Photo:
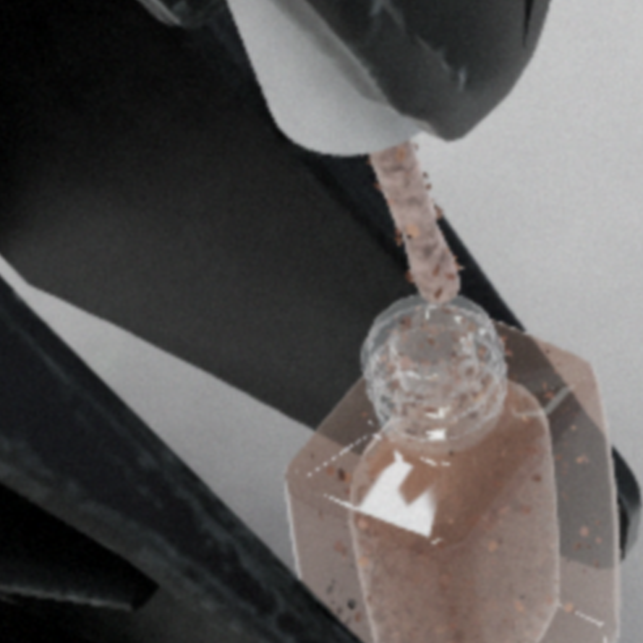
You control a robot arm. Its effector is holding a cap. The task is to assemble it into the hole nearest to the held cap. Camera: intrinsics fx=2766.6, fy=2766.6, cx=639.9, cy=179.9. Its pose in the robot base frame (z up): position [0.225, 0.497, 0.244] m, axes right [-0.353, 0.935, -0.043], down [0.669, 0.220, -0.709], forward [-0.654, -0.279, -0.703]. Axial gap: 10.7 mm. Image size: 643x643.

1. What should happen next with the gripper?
Tilt the cap's upper end 8 degrees to the right and 3 degrees further from the camera, pivoting on its lower end. Move the cap 1.7 mm to the left and 5.2 mm further from the camera. Then slide it straight in.
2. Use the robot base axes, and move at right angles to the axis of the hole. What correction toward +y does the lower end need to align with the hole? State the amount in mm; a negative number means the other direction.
-4.1
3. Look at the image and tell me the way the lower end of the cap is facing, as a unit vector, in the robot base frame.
[-0.11, 0.09, -0.99]
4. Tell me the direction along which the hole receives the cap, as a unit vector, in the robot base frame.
[0.00, 0.00, -1.00]
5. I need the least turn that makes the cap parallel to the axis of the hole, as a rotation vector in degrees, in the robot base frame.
[-5, -6, 0]
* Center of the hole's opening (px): (429, 334)
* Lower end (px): (445, 290)
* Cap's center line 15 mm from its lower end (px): (402, 167)
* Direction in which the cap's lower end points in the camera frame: [0.17, 0.65, 0.74]
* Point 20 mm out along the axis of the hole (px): (405, 165)
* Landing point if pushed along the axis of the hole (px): (457, 377)
